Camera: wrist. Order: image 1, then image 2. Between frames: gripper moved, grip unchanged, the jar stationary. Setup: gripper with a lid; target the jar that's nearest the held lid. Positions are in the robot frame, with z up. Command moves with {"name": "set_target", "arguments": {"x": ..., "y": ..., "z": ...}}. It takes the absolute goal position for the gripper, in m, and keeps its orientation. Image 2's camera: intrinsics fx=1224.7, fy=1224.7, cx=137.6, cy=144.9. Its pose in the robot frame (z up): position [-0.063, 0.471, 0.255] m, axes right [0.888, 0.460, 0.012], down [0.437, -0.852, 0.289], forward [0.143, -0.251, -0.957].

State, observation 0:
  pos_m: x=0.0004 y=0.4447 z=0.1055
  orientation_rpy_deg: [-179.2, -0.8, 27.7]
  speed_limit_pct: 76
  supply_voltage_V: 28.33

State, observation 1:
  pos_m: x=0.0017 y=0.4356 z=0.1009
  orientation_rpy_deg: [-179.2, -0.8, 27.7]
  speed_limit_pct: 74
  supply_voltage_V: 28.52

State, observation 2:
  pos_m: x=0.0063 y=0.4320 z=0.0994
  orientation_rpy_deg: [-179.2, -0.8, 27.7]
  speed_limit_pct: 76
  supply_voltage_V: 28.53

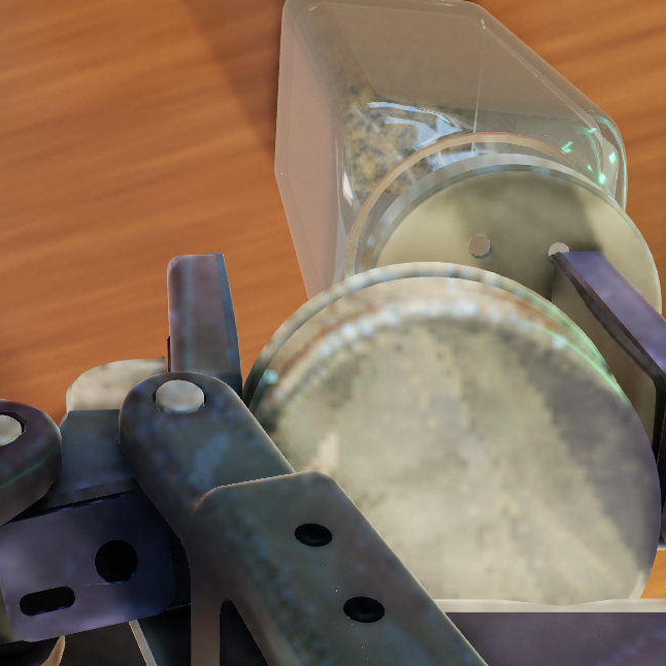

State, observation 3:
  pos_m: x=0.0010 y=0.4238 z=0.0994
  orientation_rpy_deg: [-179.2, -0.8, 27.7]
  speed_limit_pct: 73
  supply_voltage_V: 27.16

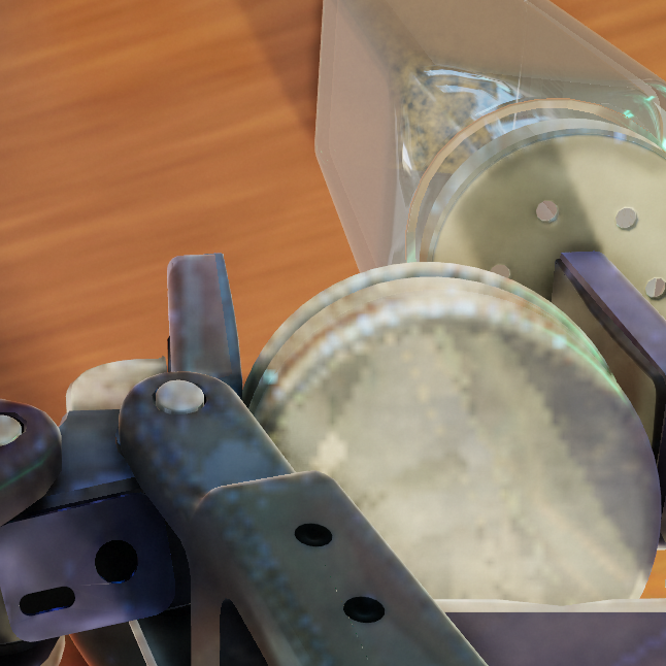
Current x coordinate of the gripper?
0.0010 m
